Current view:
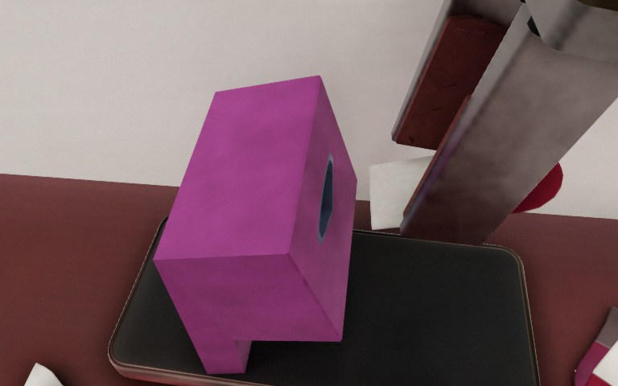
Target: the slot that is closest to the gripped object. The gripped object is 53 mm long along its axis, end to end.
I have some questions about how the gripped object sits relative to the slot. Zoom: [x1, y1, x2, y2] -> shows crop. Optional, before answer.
[250, 0, 590, 340]
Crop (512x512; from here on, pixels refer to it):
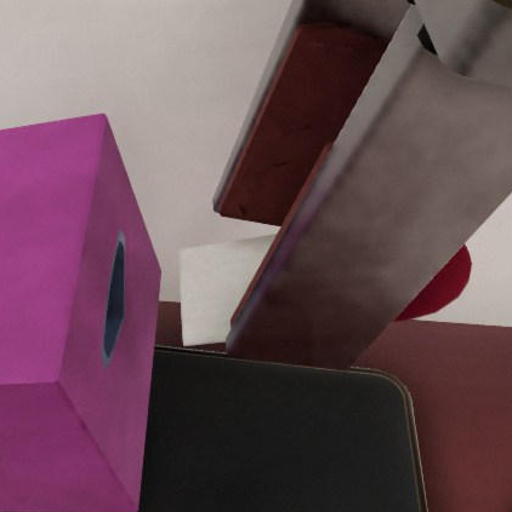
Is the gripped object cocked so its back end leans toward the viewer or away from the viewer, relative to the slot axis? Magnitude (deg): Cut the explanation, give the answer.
Away, 5.0°
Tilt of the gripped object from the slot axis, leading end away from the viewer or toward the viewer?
Toward
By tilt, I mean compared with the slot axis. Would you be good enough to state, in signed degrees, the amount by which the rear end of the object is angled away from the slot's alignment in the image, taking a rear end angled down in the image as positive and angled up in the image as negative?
-3.2°
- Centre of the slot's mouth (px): [116, 301]
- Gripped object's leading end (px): [181, 297]
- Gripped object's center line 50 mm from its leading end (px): [450, 261]
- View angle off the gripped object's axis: 83.8°
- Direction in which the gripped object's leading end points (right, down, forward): [-0.96, 0.14, 0.23]
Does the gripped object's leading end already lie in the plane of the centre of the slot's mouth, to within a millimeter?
No
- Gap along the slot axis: 13 mm
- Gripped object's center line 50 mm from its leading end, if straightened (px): [456, 276]
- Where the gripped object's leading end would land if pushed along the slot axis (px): [117, 302]
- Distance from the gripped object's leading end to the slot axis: 0 mm
